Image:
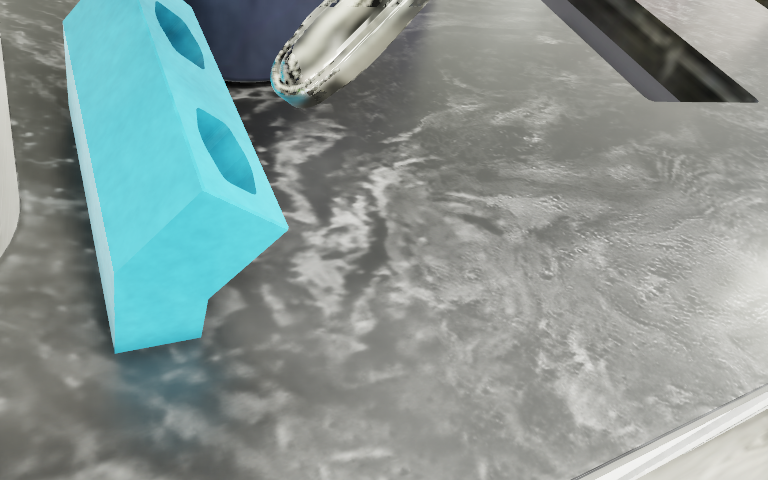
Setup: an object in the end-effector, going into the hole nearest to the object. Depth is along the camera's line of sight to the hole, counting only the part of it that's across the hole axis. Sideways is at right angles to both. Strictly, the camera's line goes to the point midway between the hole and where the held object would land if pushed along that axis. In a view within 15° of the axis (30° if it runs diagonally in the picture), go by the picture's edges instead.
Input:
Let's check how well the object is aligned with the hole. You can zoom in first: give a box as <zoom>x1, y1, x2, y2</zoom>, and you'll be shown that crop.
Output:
<zoom>160, 0, 490, 330</zoom>
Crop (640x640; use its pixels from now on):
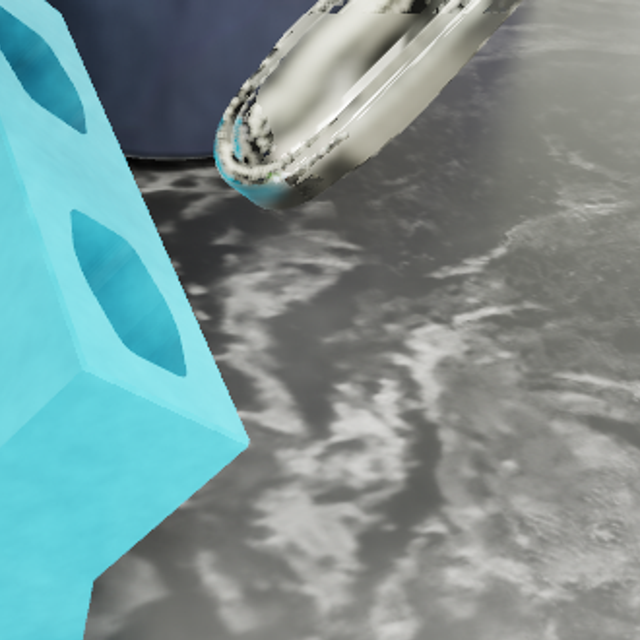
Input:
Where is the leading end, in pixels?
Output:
[233, 183]
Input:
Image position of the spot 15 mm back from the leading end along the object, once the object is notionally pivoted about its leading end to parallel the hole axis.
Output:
[323, 96]
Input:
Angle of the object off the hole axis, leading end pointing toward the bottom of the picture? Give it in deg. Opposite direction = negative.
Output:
-0.7
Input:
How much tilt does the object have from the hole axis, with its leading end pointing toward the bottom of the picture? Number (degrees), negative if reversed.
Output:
-0.7
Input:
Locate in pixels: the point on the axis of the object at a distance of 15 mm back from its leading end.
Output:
[324, 98]
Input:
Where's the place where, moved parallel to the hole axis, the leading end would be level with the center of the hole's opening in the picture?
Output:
[130, 281]
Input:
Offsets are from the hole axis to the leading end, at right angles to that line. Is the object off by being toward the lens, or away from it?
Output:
Away from the lens, 3 mm.
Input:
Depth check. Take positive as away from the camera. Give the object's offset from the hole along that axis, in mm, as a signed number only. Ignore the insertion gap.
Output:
+3
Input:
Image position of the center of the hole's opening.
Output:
[128, 291]
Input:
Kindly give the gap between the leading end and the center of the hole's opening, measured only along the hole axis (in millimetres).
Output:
18
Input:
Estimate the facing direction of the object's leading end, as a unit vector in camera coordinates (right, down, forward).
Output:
[-0.76, 0.60, 0.26]
